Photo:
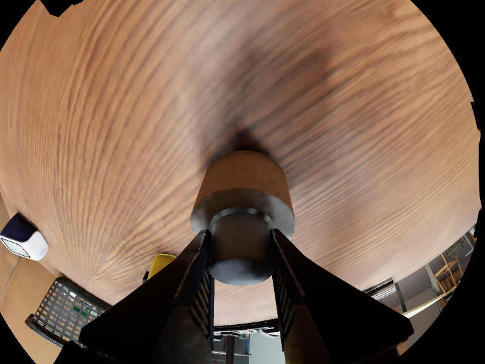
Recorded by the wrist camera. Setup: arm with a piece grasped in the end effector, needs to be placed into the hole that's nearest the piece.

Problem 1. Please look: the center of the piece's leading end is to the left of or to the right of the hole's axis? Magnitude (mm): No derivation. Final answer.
0.4 mm left
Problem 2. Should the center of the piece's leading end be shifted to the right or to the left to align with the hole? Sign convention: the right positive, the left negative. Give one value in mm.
+0.4
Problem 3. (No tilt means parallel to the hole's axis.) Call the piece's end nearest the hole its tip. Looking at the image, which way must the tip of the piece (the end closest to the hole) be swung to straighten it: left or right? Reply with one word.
right
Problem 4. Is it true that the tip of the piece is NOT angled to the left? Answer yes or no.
no
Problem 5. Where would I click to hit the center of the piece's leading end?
(241,232)
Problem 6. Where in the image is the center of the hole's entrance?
(242,230)
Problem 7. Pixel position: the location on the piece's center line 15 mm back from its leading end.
(241,254)
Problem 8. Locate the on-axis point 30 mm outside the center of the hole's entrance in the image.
(238,278)
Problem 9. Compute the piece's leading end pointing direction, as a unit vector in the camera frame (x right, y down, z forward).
[0.00, -0.58, 0.81]
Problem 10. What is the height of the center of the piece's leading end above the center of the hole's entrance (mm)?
1.9
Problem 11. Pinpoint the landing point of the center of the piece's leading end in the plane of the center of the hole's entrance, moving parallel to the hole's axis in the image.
(241,229)
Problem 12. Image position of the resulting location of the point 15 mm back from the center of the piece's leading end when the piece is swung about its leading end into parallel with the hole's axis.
(239,255)
